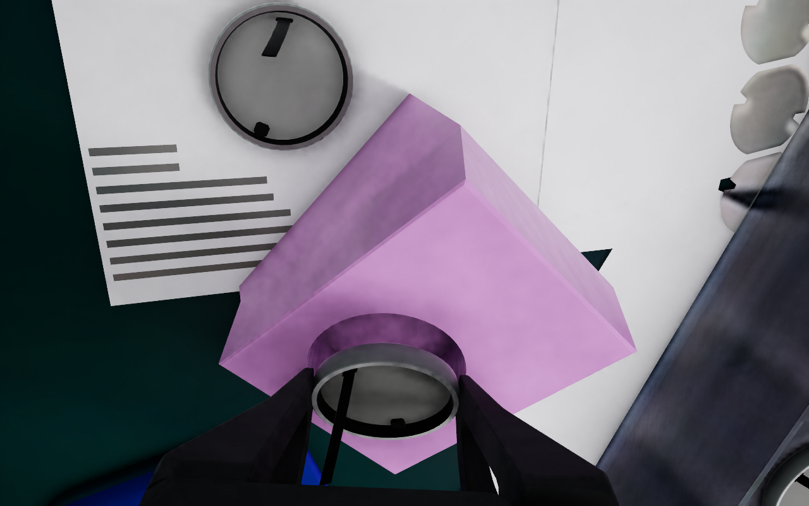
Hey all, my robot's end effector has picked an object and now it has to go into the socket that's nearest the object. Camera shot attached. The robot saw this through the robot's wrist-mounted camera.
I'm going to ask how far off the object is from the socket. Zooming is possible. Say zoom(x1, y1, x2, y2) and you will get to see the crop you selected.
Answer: zoom(220, 176, 550, 506)
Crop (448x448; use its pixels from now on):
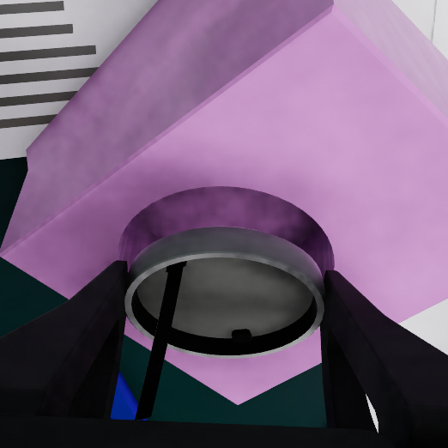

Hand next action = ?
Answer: Swing the object's tail end 7° to the near side, pivoting on its leading end. Then push it straight in.
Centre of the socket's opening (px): [225, 265]
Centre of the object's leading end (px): [225, 277]
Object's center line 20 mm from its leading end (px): [222, 353]
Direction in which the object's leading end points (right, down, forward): [0.02, -0.71, 0.70]
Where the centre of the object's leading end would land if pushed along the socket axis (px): [226, 266]
